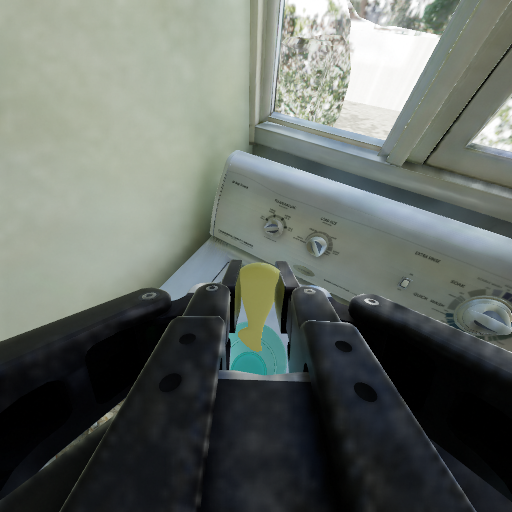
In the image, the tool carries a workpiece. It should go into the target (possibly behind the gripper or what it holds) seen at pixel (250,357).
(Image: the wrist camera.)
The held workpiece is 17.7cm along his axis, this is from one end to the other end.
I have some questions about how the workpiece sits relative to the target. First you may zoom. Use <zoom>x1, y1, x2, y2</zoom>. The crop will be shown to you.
<zoom>150, 270, 330, 450</zoom>
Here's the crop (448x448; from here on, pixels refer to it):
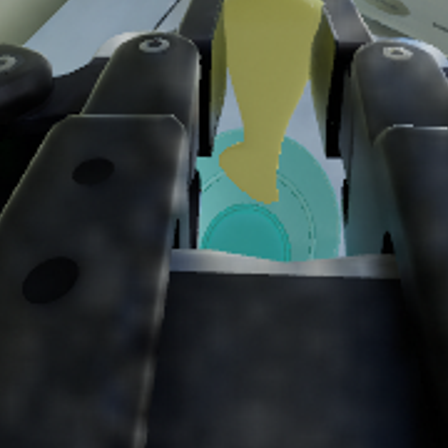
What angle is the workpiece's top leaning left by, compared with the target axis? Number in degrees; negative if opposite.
1
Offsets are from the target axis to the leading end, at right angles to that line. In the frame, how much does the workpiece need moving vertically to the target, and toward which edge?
5.7 mm, toward the bottom edge
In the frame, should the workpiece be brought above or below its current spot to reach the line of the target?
Below
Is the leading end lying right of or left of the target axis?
right
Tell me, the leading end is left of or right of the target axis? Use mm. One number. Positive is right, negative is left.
7.0
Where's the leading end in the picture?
(265, 202)
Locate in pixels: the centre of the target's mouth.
(250, 217)
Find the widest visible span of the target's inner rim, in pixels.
198
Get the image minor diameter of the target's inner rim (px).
175
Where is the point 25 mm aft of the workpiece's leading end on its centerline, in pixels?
(267, 189)
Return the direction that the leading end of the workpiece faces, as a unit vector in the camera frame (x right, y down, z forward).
[-0.03, 0.61, 0.79]
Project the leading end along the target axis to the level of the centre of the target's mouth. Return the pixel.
(265, 204)
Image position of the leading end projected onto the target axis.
(250, 215)
